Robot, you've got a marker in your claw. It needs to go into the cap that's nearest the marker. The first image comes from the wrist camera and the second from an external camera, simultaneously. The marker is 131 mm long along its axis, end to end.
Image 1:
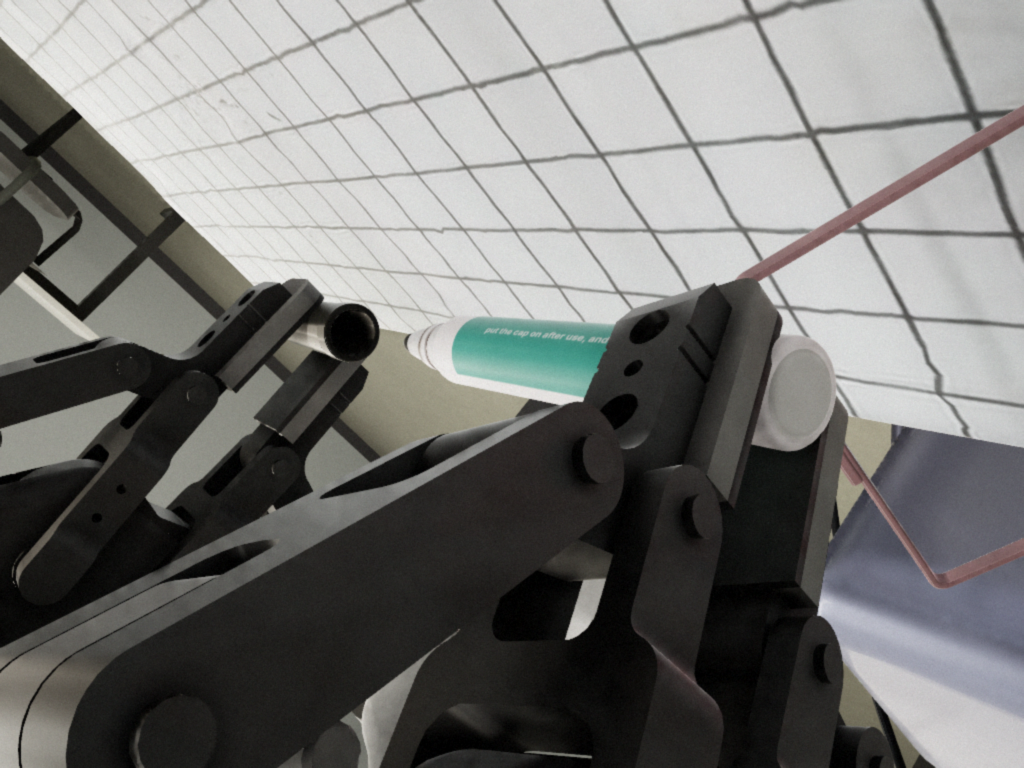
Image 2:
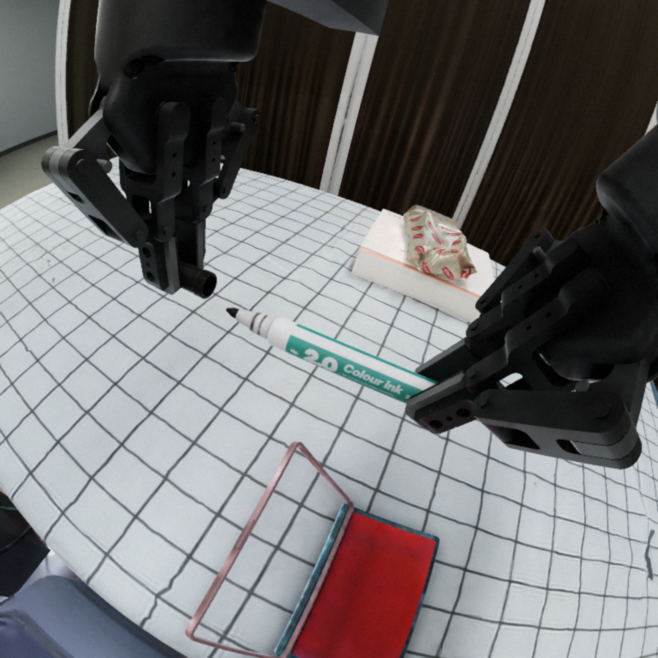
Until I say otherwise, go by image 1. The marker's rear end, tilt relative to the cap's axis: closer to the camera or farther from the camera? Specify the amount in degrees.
0°
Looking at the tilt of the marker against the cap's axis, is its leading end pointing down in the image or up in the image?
Down
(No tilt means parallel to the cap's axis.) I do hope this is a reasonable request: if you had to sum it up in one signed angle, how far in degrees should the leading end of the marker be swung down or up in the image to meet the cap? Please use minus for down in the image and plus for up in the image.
+2°
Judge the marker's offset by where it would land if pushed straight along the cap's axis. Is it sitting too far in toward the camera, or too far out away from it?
Too far out away from it
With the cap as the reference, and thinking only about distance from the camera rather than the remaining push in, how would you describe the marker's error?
Further from the camera than the target
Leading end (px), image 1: x=405, y=342
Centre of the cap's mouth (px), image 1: x=353, y=333
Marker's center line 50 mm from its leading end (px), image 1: x=504, y=355
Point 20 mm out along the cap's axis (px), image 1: x=383, y=339
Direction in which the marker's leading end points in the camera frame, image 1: [-0.52, -0.09, 0.85]
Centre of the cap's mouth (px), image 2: x=209, y=286
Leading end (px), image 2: x=226, y=309
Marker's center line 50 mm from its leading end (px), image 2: x=308, y=345
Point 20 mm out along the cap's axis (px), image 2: x=237, y=298
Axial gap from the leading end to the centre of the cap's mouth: 17 mm
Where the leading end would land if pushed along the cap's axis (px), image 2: x=202, y=298
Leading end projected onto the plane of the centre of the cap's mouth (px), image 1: x=379, y=336
